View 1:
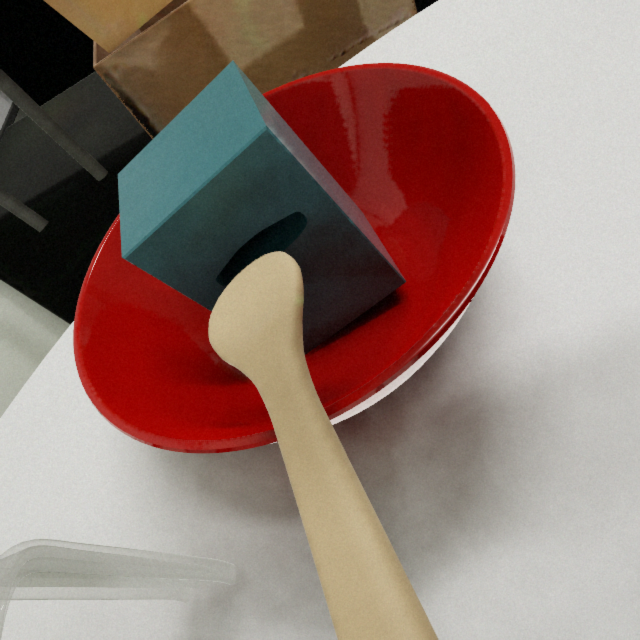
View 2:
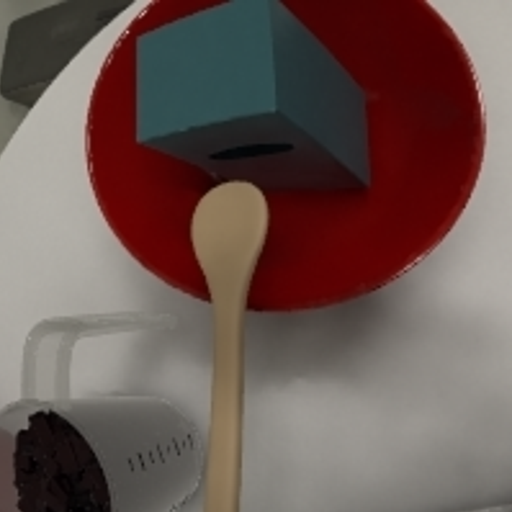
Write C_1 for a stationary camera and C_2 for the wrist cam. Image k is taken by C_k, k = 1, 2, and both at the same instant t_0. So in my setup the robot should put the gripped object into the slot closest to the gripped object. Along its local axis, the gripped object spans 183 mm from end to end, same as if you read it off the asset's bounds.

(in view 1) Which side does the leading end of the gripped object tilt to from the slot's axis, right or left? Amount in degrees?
Left, 3°
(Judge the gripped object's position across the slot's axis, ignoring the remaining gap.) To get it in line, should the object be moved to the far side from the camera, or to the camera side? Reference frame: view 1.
To the far side from the camera, 6 mm.
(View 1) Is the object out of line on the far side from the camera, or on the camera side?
On the camera side, 6 mm.
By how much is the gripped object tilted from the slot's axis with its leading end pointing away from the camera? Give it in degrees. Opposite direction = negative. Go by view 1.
12
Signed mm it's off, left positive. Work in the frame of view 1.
7 mm
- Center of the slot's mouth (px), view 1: [260, 250]
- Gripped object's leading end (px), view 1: [242, 275]
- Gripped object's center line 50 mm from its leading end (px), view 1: [290, 397]
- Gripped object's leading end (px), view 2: [227, 184]
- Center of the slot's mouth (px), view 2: [249, 151]
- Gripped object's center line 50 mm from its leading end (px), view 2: [229, 323]
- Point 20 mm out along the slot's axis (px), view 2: [249, 203]
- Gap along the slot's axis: 15 mm
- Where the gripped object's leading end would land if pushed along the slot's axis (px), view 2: [227, 145]
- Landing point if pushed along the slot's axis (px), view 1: [232, 242]
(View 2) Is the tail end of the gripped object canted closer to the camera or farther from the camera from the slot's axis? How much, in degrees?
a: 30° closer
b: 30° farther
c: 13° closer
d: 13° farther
c
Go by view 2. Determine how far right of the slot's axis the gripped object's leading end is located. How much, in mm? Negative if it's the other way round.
-8
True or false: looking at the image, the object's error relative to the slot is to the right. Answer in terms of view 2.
False
